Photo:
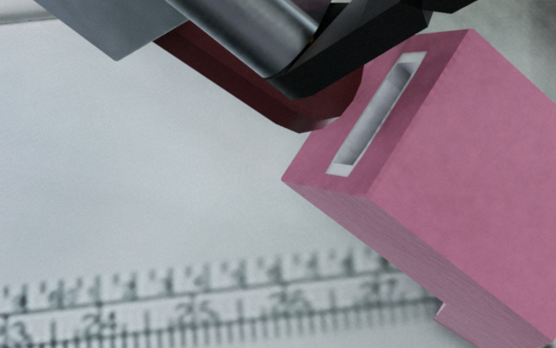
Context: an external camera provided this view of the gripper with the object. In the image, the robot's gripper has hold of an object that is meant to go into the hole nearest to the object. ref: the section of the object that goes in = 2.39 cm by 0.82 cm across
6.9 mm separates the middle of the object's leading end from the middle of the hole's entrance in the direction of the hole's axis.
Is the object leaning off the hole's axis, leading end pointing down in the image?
No
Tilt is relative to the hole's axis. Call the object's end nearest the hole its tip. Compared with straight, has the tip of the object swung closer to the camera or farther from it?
closer
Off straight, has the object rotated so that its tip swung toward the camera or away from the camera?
Toward the camera
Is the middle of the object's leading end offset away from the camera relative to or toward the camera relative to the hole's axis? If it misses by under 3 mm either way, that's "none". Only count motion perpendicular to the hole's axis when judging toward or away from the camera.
none
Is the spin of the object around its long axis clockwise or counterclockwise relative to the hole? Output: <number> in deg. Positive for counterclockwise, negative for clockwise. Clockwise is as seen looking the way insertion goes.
20
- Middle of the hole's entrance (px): (376, 112)
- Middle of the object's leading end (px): (347, 98)
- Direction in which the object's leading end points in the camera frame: [0.79, 0.54, 0.28]
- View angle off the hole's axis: 67 degrees
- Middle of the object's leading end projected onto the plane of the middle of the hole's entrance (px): (372, 118)
